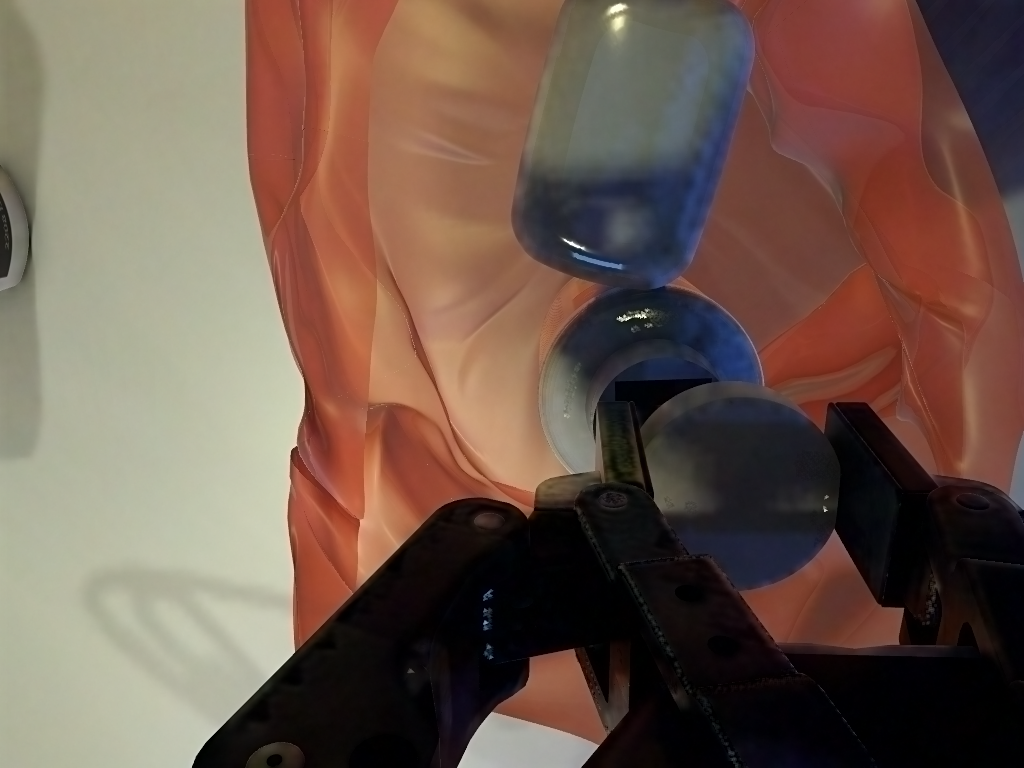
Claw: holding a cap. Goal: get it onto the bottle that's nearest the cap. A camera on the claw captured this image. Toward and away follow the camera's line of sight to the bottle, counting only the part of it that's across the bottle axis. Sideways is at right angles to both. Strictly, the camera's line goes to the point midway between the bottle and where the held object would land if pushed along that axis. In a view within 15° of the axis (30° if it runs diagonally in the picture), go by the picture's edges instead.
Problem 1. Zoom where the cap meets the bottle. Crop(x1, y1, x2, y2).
crop(480, 290, 850, 660)
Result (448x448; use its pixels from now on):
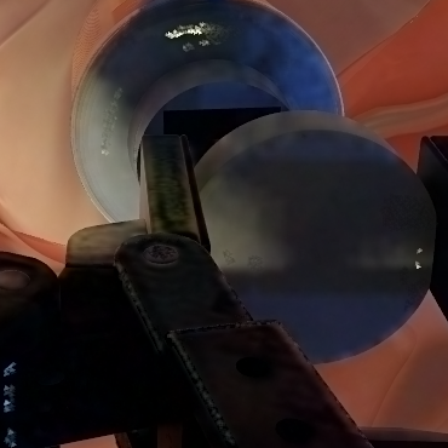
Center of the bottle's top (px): [222, 164]
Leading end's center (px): [296, 225]
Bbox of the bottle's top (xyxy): [136, 80, 308, 245]
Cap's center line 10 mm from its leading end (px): [309, 250]
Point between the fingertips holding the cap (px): [296, 188]
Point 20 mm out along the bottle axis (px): [238, 200]
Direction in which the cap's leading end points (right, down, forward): [0.05, -0.28, 0.96]
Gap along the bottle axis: 20 mm
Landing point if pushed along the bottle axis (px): [274, 187]
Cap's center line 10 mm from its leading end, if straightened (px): [309, 248]
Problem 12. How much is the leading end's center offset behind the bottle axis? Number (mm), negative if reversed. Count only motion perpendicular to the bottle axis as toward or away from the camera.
8
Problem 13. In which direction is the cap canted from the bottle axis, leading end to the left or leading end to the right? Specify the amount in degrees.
Right, 1°
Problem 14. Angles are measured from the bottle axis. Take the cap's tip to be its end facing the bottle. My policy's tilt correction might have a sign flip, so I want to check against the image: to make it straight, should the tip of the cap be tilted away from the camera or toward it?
The tip should be tilted away from the camera.
